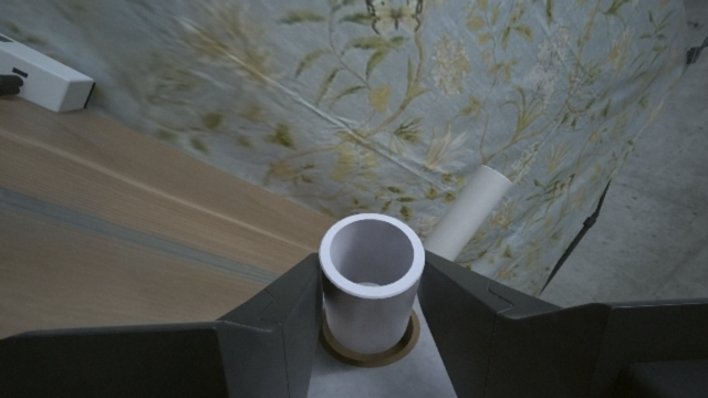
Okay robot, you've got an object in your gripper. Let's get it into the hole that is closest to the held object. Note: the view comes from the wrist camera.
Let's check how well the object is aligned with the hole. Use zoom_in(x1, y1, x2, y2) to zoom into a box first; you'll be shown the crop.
zoom_in(230, 118, 510, 398)
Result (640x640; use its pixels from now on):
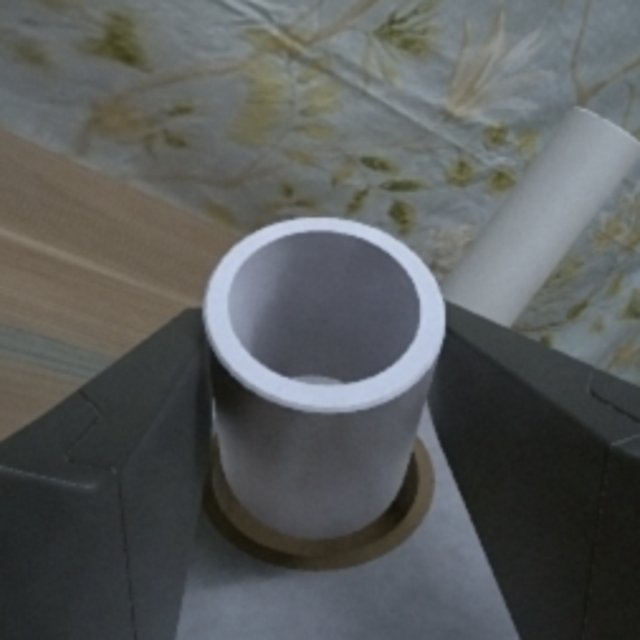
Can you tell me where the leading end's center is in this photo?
(313, 441)
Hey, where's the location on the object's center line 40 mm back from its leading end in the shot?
(323, 302)
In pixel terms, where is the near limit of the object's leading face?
(314, 540)
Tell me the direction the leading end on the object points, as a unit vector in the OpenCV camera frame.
[0.00, 0.74, 0.67]
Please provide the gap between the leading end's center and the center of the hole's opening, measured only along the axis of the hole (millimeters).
8 mm
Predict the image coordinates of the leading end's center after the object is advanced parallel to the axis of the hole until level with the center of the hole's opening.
(314, 477)
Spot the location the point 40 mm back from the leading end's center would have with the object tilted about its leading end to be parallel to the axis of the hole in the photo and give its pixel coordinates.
(306, 240)
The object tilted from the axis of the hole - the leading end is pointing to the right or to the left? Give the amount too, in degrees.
left, 3.0°
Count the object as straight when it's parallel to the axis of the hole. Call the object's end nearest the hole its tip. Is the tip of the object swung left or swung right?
It's swung left.
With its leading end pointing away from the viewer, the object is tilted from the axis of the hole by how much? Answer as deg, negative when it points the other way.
21.5
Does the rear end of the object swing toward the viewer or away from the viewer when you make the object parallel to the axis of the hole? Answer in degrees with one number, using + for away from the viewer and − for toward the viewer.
21.5
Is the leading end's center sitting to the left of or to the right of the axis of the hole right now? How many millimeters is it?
0 mm
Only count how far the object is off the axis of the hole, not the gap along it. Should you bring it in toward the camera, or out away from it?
Out away from it
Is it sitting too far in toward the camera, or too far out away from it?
Too far in toward the camera
